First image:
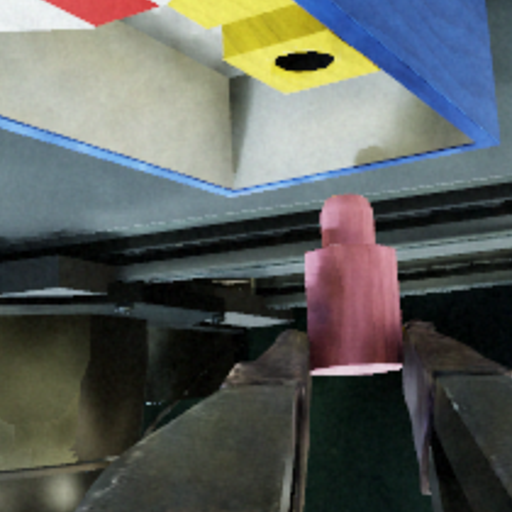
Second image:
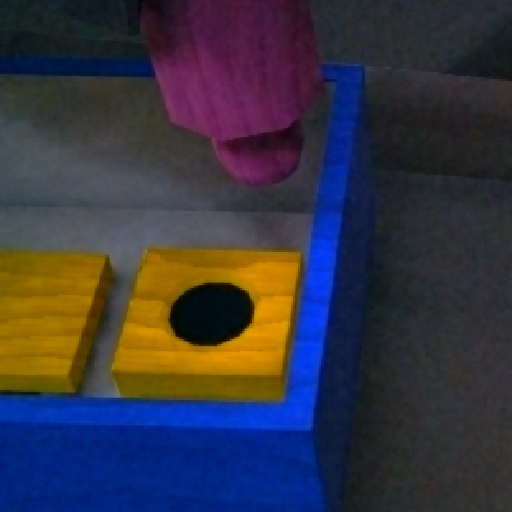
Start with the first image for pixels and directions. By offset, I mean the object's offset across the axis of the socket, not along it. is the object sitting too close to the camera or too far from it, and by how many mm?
too far from the camera, 9 mm

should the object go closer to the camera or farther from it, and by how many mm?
closer to the camera, 9 mm

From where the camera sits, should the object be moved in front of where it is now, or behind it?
in front

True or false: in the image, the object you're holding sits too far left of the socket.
False

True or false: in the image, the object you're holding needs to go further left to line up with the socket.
True

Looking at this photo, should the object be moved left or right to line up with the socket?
It should be moved left.

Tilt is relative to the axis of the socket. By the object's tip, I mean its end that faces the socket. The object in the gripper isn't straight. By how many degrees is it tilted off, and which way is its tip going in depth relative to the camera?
4°, tip away from the camera

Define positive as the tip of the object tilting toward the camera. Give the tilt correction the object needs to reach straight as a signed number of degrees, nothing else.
4

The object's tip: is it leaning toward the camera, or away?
away
